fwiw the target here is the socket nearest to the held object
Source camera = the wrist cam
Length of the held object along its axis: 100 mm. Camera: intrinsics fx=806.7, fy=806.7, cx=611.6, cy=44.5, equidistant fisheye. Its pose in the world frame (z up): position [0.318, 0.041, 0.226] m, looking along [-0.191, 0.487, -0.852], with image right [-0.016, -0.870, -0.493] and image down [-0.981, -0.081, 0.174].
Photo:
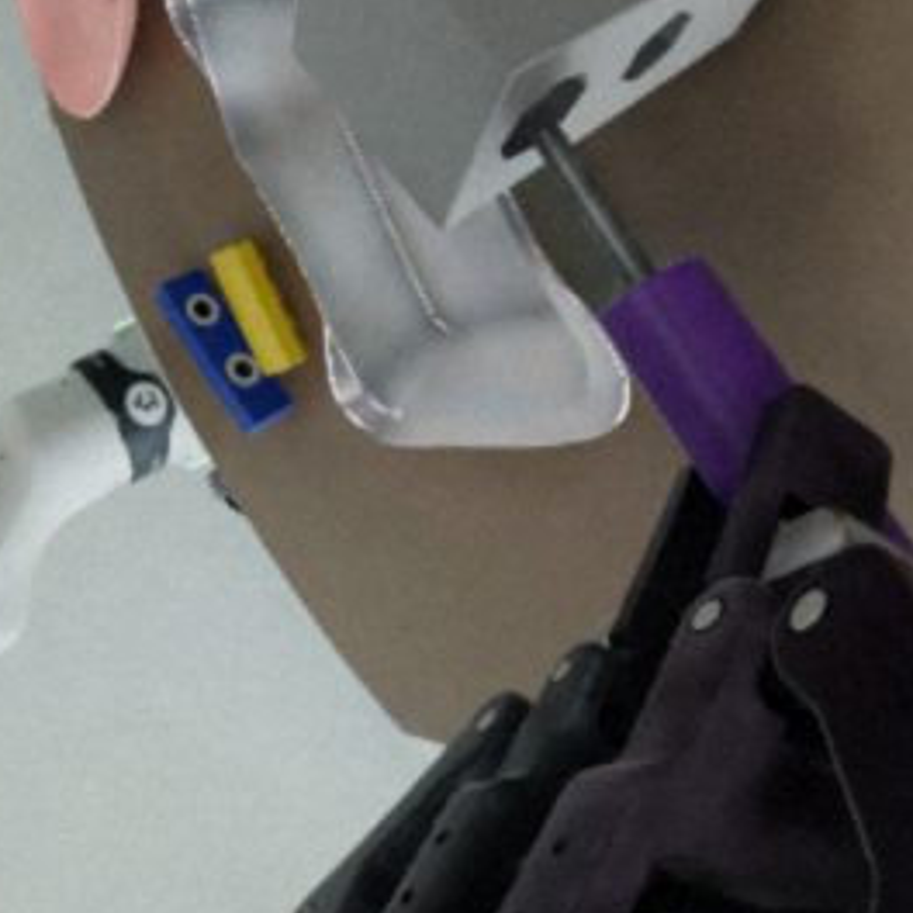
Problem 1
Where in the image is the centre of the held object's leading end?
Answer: (544, 132)
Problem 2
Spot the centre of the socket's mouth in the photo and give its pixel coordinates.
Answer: (544, 117)
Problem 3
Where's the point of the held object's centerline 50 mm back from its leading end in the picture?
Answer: (698, 360)
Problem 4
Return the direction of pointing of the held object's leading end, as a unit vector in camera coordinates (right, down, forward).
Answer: [-0.53, -0.70, 0.49]
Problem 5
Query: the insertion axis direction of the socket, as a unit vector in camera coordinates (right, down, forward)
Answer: [-0.70, -0.67, 0.27]
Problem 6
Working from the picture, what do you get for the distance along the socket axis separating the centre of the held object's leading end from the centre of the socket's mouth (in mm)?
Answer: 4.1 mm
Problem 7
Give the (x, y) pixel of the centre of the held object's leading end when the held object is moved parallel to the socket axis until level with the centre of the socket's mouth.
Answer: (529, 116)
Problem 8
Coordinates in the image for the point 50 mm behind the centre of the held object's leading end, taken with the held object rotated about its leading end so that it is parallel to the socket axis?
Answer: (740, 327)
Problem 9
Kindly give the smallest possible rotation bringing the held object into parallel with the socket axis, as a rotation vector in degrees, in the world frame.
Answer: [13, -10, 1]
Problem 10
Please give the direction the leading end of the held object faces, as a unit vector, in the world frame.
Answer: [0.60, 0.75, -0.28]
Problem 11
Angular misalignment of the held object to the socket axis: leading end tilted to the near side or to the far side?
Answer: far side
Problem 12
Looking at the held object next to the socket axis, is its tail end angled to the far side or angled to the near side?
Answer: near side
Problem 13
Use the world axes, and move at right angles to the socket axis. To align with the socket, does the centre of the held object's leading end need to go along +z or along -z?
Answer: -z
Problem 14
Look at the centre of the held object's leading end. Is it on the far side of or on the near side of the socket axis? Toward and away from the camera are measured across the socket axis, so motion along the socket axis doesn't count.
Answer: near side
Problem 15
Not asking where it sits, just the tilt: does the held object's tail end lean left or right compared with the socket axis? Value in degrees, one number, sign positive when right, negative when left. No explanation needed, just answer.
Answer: -10
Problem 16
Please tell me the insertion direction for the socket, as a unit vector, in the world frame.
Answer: [0.62, 0.79, 0.00]
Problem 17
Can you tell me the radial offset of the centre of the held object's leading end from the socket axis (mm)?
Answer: 8.0 mm
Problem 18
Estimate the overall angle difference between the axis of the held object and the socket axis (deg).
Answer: 16°
